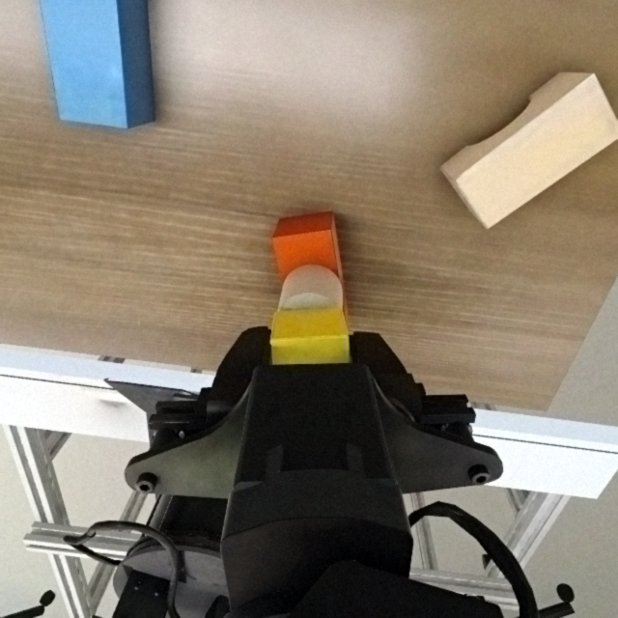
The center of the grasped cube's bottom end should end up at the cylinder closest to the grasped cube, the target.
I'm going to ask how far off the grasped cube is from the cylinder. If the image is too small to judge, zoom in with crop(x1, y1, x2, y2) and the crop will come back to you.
crop(250, 270, 390, 410)
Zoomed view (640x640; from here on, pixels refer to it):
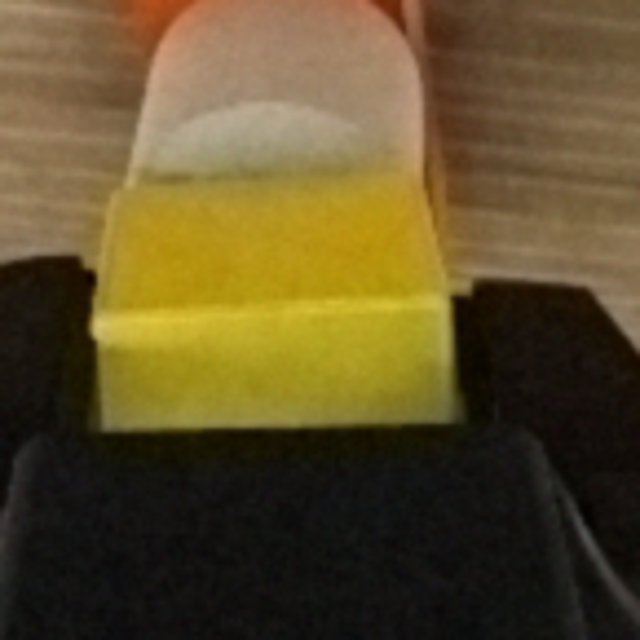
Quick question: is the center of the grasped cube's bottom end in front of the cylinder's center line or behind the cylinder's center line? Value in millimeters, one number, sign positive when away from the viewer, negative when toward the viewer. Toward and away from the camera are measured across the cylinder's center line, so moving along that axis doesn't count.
6
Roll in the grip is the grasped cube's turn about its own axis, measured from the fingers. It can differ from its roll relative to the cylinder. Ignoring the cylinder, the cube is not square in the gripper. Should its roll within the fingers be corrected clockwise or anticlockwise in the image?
Clockwise
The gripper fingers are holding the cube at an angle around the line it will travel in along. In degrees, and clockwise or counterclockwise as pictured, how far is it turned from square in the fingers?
2 degrees, counterclockwise
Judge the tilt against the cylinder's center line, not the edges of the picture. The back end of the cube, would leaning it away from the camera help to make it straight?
Yes
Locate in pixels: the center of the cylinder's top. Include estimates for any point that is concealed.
[269, 239]
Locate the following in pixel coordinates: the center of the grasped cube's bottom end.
[273, 317]
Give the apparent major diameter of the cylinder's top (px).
307
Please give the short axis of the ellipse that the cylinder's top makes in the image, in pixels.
261
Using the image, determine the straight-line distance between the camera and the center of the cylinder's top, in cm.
18.7 cm
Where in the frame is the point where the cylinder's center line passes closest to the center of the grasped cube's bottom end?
[267, 262]
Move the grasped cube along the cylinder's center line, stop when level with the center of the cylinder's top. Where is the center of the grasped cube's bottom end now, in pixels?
[276, 294]
